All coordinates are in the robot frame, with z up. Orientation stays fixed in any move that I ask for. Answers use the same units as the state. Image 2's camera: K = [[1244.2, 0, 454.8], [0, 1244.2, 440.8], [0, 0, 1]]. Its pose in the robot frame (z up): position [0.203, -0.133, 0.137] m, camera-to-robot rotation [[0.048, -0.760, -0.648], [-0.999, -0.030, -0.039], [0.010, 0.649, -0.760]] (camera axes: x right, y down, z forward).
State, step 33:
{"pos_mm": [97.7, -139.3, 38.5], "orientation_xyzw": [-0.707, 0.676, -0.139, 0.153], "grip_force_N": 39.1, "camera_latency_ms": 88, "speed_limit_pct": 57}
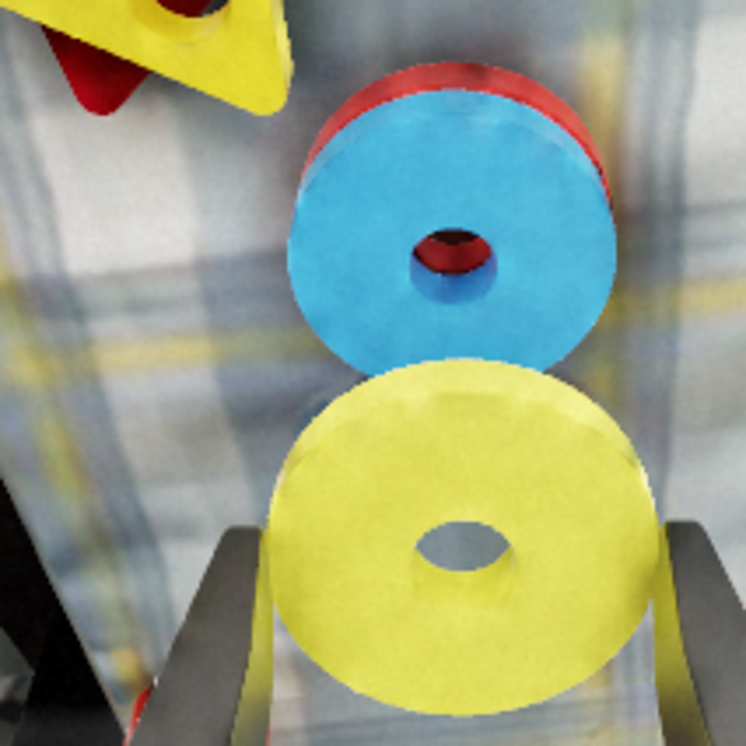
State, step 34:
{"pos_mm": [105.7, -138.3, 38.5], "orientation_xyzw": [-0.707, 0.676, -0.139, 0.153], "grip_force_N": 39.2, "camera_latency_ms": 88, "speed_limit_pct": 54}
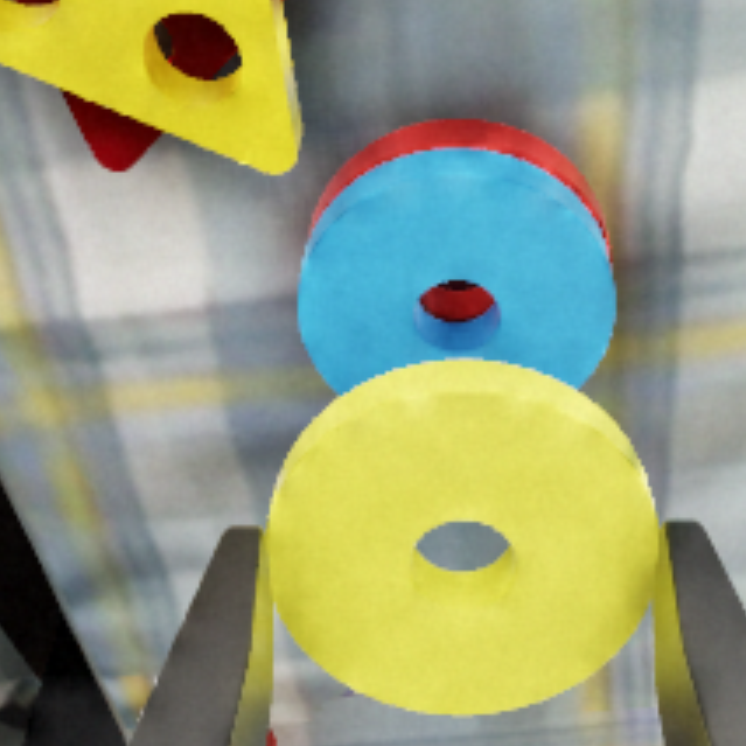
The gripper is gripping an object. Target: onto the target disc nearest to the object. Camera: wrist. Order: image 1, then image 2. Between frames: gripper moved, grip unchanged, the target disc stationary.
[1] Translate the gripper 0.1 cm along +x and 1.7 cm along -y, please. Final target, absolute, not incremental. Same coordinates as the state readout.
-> [106.7, -155.3, 38.5]

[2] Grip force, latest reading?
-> 39.2 N

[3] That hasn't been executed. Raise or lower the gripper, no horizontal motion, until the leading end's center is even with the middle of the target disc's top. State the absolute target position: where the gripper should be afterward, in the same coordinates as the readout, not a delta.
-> [105.7, -138.3, 0.2]

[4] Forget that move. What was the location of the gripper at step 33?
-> [97.7, -139.3, 38.5]
